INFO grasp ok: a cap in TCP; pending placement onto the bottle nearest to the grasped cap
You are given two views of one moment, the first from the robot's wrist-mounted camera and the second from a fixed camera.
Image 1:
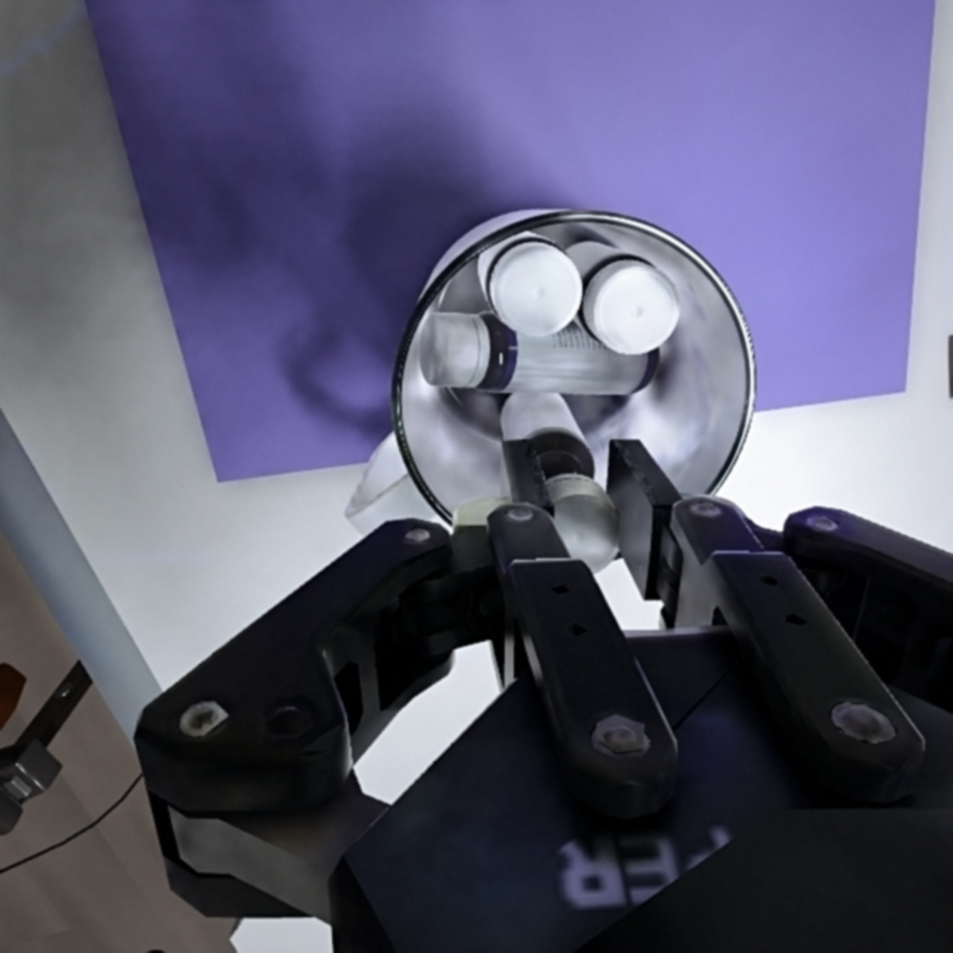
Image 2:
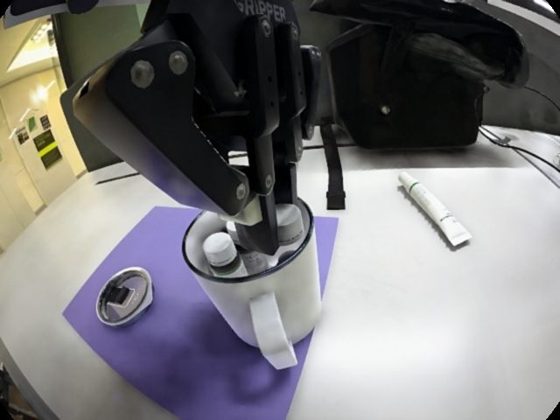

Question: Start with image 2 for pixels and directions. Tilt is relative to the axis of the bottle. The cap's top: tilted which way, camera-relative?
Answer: Away from the camera.
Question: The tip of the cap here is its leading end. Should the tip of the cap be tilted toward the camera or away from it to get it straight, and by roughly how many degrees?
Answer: Away from the camera, 2.7°
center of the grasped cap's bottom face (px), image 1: (567,515)
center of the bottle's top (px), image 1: (557,484)
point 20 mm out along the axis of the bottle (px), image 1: (567,512)
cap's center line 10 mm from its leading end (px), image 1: (575,531)
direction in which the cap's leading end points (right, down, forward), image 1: [-0.06, -0.32, 0.95]
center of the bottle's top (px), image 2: (290,259)
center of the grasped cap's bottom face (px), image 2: (284,233)
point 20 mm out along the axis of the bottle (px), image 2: (285,236)
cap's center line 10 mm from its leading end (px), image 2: (281,218)
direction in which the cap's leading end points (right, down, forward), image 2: [0.18, 0.82, 0.54]
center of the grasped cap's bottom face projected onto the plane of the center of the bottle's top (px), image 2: (290,259)
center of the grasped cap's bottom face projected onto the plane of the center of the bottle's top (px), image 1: (556,482)
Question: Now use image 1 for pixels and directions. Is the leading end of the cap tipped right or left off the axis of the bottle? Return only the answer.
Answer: left
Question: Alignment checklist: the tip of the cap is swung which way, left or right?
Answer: left
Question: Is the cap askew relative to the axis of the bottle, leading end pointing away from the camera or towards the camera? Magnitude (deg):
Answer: away, 0.7 degrees
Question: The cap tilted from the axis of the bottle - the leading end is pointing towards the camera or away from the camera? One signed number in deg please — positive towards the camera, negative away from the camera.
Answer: -0.7
